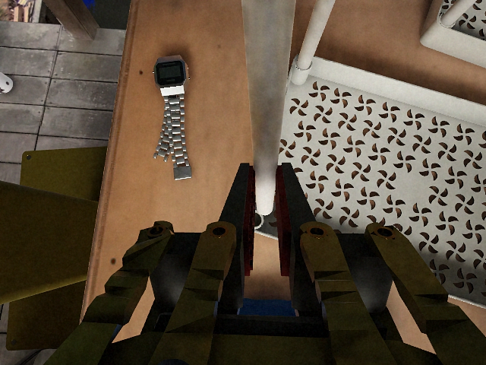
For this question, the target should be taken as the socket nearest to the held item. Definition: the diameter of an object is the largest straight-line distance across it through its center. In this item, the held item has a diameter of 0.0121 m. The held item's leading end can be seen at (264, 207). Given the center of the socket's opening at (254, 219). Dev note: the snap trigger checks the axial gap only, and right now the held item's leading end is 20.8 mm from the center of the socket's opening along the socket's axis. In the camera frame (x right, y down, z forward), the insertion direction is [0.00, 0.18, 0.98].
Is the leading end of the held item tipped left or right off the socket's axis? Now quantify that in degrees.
3.7° right

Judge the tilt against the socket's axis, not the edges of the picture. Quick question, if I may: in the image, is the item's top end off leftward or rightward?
It is off 3.7° leftward.

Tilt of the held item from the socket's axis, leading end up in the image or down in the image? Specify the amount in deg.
11.9° down

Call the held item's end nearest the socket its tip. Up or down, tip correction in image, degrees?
Up 11.9°

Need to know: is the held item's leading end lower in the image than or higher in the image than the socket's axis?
Higher

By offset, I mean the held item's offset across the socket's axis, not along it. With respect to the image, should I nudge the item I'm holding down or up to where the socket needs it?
down
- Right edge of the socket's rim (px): (261, 219)
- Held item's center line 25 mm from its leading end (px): (264, 196)
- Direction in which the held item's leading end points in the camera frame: [0.07, 0.38, 0.92]
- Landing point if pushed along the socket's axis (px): (262, 209)
